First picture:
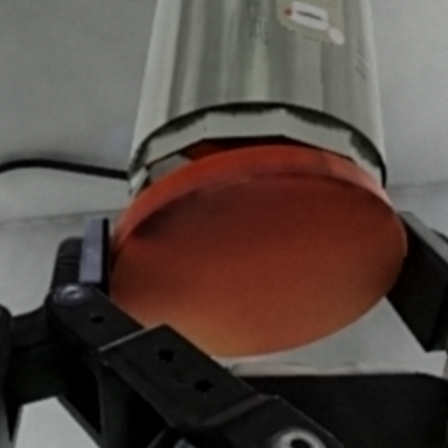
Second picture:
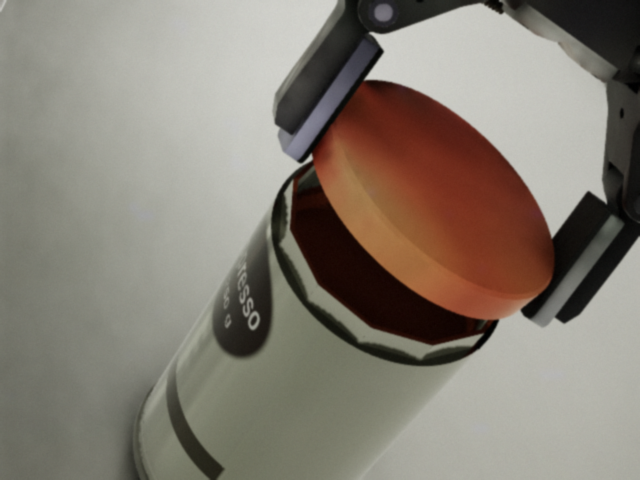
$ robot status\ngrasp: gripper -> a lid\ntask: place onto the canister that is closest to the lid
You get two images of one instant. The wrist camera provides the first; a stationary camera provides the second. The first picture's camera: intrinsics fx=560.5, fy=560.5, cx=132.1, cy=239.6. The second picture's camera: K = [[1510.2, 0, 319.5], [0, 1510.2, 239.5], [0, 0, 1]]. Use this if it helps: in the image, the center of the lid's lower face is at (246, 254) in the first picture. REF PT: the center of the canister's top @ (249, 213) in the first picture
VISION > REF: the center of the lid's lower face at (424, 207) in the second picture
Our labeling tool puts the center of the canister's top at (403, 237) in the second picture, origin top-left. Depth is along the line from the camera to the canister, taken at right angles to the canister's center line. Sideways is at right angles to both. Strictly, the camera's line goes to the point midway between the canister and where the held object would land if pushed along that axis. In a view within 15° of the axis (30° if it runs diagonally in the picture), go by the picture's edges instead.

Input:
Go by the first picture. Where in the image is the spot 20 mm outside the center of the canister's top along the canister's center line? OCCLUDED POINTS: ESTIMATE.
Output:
(247, 276)

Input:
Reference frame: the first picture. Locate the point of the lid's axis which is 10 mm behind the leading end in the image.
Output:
(253, 283)

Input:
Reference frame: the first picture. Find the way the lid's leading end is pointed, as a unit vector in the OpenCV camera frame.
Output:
[-0.03, -0.75, 0.66]

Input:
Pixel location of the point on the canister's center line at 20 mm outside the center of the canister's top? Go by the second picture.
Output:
(435, 195)

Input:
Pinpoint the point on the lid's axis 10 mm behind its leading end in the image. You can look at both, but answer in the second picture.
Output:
(447, 184)

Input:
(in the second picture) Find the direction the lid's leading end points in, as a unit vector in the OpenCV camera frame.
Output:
[-0.58, 0.62, 0.53]

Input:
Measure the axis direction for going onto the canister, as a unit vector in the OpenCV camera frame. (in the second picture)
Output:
[-0.39, 0.57, 0.72]

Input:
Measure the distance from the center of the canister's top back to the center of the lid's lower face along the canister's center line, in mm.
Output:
13.6 mm

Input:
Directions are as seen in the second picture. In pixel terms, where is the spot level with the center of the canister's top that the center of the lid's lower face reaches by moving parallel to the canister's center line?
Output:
(402, 236)

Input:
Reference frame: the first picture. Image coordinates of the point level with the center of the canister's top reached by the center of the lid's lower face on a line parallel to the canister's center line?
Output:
(248, 212)

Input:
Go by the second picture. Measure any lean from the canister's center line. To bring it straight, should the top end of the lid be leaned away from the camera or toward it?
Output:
Lean it 15 degrees toward the camera.

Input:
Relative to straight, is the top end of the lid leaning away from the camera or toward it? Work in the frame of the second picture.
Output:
It leans 15 degrees away from the camera.

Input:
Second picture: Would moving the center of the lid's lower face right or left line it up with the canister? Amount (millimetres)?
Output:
right, 0.5 mm

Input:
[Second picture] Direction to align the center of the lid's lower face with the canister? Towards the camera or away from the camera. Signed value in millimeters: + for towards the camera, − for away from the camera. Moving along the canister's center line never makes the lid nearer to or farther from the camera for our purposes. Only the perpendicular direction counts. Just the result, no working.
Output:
0.4

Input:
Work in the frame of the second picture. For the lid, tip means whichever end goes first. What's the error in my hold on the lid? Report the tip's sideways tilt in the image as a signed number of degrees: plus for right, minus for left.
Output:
-6°

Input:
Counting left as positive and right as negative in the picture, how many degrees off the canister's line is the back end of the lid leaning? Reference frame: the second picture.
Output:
-6°

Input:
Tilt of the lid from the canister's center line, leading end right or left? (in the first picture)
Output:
left

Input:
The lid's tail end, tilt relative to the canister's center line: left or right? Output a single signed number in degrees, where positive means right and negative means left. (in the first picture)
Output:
12

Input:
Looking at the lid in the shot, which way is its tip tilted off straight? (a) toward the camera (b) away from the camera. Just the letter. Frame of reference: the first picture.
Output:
b

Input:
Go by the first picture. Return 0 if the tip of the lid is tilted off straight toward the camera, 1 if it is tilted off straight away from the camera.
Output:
1
